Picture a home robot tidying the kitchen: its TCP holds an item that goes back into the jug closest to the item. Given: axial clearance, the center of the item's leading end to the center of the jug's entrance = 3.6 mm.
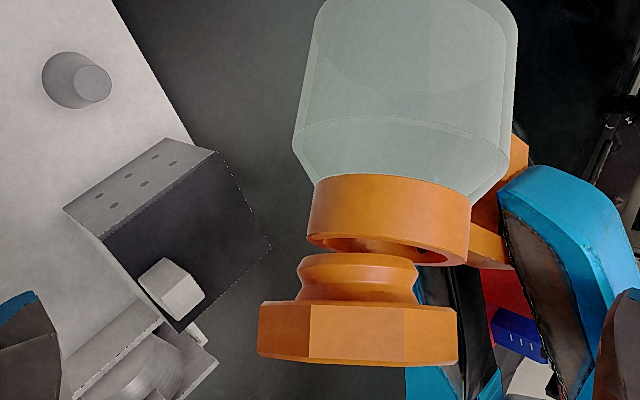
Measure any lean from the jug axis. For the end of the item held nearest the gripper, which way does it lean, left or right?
right
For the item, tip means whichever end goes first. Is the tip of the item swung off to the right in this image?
No.
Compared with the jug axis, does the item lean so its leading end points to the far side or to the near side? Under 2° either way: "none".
none
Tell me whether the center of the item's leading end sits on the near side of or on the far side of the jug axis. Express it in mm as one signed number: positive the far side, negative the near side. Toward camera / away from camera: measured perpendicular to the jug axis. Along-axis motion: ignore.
-1
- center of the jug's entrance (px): (383, 251)
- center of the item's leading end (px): (356, 261)
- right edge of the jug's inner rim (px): (447, 261)
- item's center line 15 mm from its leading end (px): (356, 323)
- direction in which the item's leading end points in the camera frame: [0.04, -0.96, 0.27]
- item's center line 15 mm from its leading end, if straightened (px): (348, 322)
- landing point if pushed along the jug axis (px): (359, 247)
